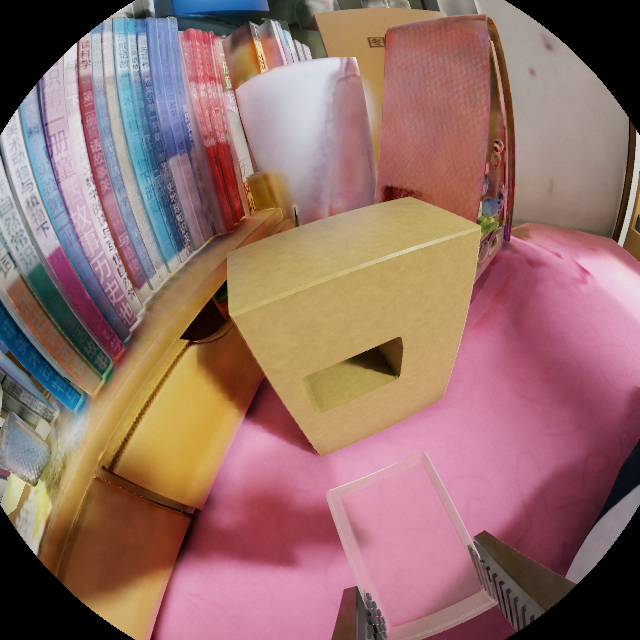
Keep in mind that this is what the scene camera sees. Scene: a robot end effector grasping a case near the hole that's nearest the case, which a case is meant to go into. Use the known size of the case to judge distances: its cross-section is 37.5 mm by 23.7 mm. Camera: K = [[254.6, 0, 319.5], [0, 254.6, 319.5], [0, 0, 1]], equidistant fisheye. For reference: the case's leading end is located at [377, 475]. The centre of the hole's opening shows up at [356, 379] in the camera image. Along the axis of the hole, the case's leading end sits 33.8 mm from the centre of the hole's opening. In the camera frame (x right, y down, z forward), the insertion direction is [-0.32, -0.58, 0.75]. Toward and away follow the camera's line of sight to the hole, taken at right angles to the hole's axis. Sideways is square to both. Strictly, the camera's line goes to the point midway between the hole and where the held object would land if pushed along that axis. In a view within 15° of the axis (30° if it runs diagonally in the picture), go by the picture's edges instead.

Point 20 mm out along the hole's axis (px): [380, 421]
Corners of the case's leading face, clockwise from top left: [321, 489], [424, 445], [422, 460], [338, 496]
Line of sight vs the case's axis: 78 deg
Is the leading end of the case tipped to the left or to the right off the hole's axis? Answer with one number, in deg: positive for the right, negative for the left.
+3
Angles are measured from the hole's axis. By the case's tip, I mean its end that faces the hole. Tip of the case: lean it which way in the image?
Left
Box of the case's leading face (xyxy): [321, 445, 424, 496]
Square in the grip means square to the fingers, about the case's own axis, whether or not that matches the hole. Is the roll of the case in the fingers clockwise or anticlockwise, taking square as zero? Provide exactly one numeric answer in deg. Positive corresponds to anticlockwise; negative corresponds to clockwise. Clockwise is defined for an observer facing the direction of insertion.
+1
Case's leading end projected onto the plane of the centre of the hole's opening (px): [343, 405]
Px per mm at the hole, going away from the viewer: 1.4
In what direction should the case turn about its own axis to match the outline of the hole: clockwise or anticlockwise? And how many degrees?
6 deg clockwise
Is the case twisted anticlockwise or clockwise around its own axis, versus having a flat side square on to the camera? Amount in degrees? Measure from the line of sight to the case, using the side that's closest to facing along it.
2 deg anticlockwise
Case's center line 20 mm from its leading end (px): [398, 523]
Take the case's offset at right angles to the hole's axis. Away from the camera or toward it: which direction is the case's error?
Away from the camera.
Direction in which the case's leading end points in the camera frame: [-0.27, -0.60, 0.75]
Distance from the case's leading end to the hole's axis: 16.9 mm
